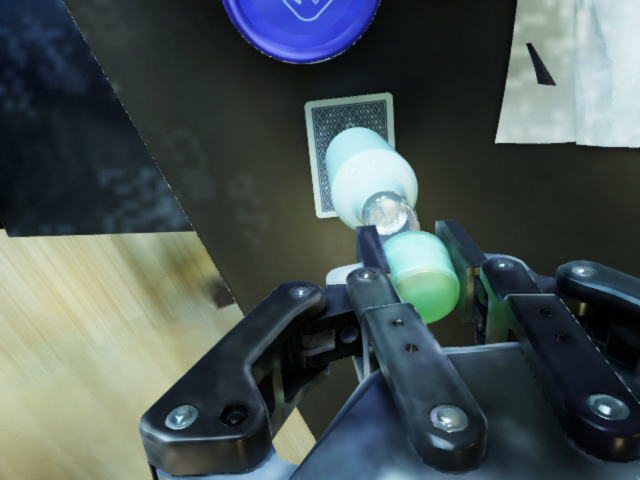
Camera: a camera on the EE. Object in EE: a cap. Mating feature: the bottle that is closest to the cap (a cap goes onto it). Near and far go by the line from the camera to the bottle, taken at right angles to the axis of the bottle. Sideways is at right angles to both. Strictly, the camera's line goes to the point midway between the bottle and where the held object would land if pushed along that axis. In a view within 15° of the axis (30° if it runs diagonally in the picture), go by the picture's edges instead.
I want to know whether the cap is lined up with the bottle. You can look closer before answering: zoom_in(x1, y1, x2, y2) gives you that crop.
zoom_in(310, 150, 490, 330)
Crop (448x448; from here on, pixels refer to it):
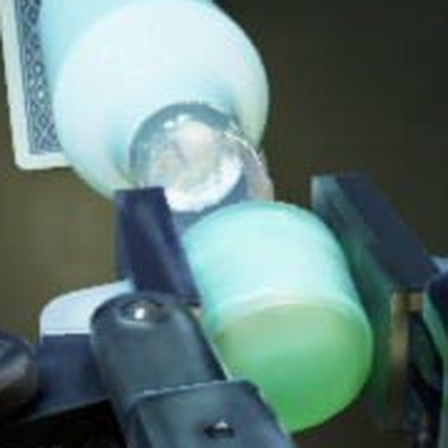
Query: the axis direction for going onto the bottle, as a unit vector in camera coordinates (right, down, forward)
[-0.03, -0.37, 0.93]
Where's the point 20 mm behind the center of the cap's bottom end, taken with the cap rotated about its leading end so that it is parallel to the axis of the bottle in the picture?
[285, 340]
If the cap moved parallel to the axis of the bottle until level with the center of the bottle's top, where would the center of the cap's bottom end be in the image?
[214, 206]
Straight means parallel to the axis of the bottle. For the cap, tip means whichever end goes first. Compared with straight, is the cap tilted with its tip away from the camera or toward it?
It's tilted with its tip toward the camera.
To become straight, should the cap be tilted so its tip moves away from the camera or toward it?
It should be tilted so its tip moves away from the camera.
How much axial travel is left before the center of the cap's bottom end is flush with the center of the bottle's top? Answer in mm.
29 mm
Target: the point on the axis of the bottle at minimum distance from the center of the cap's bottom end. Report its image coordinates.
[254, 287]
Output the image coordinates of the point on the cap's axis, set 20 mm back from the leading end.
[280, 365]
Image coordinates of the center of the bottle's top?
[217, 215]
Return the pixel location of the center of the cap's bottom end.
[251, 276]
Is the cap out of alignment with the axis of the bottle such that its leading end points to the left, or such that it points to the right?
right
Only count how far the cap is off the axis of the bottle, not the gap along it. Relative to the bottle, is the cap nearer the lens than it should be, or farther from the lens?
Nearer
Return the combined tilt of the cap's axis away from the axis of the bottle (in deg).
11°
